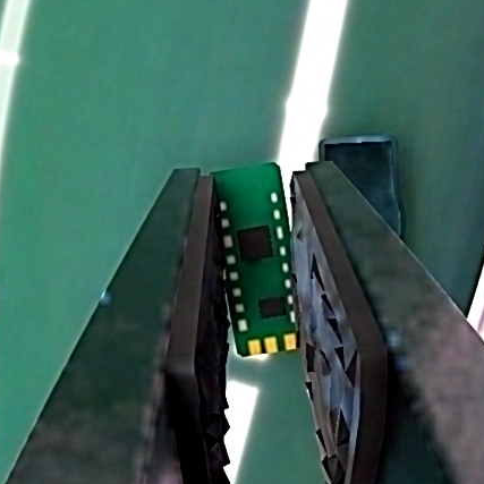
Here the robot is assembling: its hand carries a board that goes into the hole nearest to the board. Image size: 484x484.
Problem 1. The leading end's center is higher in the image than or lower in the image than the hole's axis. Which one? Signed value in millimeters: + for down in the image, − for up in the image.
2.4
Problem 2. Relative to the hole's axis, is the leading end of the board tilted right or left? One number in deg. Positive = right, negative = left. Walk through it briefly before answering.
Leading end at (258, 261)
10 mm back along its center line: (260, 274)
If it were straight, that would be at (241, 277)
The difference has a component of 18.5 px right
At about 7.41 px/mm, that's 18.5 / 7.41 = 2.5 mm
Its tail end leans asin(2.5 / 10) = 14° that way, so its leading end points left
Answer: -14
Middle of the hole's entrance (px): (361, 224)
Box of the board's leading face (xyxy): [205, 161, 307, 355]
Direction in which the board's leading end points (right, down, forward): [0.00, -0.03, 1.00]
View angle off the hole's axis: 9°
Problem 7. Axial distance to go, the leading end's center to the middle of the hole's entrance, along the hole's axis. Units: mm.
Hard to tell when looking along the axis: roughly 18 to 29 mm. A side view would help.
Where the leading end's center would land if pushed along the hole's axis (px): (285, 234)
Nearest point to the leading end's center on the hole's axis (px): (357, 249)
